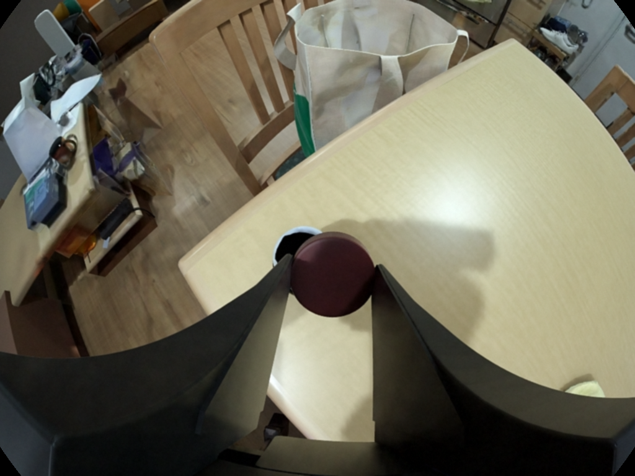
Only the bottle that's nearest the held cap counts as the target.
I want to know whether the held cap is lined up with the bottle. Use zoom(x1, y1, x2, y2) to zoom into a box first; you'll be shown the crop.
zoom(220, 160, 440, 380)
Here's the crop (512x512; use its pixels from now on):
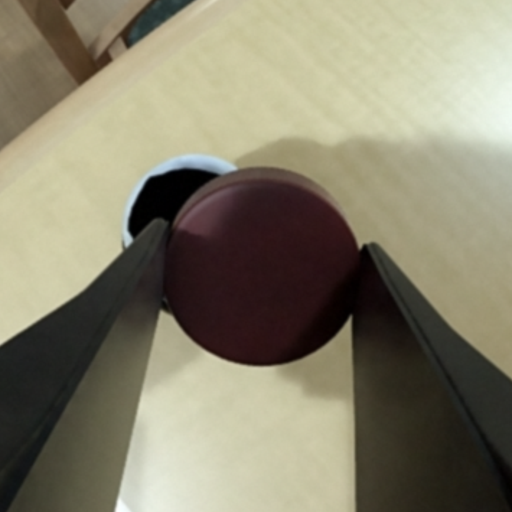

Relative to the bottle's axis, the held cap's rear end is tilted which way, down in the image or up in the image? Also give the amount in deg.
down, 27°

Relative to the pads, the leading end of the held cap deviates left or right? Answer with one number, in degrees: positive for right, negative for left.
0

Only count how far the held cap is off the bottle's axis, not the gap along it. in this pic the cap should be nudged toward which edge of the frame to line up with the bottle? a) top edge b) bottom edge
a

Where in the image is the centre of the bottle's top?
[193, 223]

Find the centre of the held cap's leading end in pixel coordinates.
[261, 260]

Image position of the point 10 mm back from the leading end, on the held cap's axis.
[262, 276]

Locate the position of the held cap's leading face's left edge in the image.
[167, 260]

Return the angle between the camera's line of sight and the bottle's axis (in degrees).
13°

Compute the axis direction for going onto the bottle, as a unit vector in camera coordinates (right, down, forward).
[0.06, 0.26, 0.96]

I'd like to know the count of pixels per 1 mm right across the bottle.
4.0

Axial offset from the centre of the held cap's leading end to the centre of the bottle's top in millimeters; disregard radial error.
Unclear from nearly end-on: roughly 15 to 31 mm. A side view would settle it.

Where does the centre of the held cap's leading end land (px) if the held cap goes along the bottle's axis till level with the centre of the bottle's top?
[261, 270]
